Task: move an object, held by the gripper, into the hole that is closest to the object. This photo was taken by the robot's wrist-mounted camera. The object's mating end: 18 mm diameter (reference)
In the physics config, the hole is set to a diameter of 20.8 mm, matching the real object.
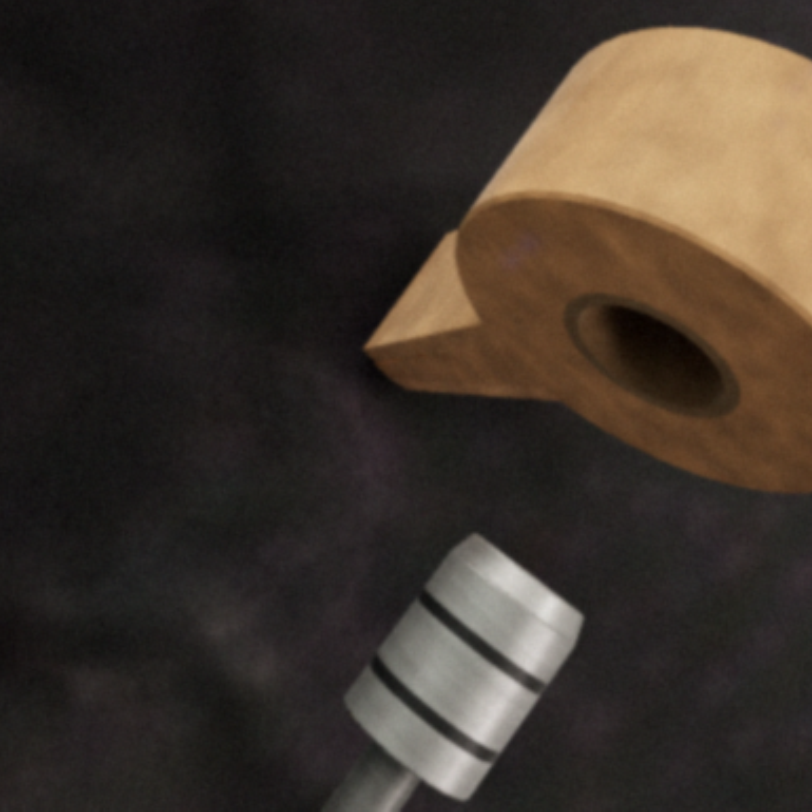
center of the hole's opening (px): x=649, y=357
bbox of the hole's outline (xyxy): [577, 304, 724, 407]
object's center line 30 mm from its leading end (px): x=372, y=793
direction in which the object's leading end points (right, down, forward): [0.60, -0.78, 0.18]
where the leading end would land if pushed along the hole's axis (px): x=649, y=366
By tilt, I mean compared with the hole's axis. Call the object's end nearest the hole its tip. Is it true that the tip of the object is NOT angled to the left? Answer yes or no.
yes
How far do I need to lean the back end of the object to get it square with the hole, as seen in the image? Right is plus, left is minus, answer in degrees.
5°
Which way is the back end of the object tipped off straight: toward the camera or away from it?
The back end is tipped away from the camera.
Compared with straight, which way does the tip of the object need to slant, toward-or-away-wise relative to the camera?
Away from the camera
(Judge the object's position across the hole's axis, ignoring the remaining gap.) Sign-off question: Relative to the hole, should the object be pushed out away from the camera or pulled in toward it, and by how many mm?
In toward the camera, 2.1 mm
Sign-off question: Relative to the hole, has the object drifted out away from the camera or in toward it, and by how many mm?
Out away from the camera, 2.1 mm
